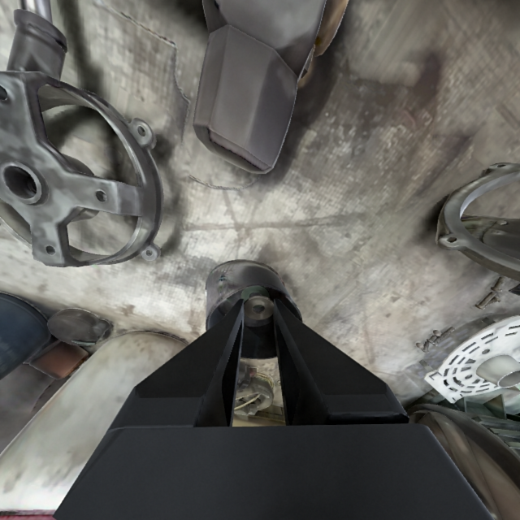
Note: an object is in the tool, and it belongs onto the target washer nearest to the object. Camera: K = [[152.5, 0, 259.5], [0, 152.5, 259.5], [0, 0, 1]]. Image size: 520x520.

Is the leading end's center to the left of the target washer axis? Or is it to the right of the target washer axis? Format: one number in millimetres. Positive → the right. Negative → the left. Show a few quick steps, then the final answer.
Leading end at (258, 307), target washer at (255, 297)
Gap along the axis ≈ 23.5 mm
Pushed straight on, it lands at (258, 288)
Its miss has a component of 2.6 px to the right
Scale that way ≈ 1.12 px/mm
Offset = 2.6 / 1.12 = 2.3 mm
=> +2.3
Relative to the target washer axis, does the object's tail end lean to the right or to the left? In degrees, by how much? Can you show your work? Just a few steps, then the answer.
Leading end at (258, 307)
10 mm back along its center line: (258, 318)
If it were straight, that would be at (259, 317)
The difference has a component of 0.2 px to the left
At about 1.46 px/mm, that's 0.2 / 1.46 = 0.1 mm
Its tail end leans asin(0.1 / 10) = 1° that way, so its leading end points to the right
=> Left, 1°
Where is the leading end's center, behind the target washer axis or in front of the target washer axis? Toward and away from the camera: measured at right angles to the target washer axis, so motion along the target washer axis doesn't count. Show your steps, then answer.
Leading end at (258, 307), target washer at (255, 297)
Gap along the axis ≈ 23.5 mm
Pushed straight on, it lands at (258, 288)
Its miss has a component of 8.7 px toward the viewer
Scale that way ≈ 0.91 px/mm
Offset = 8.7 / 0.91 = 9.6 mm
=> In front
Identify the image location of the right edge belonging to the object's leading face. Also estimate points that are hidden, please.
(274, 307)
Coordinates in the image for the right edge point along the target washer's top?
(270, 296)
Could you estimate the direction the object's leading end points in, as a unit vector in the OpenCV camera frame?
[-0.02, -0.51, 0.86]
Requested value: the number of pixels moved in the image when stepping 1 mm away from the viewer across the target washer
0.9
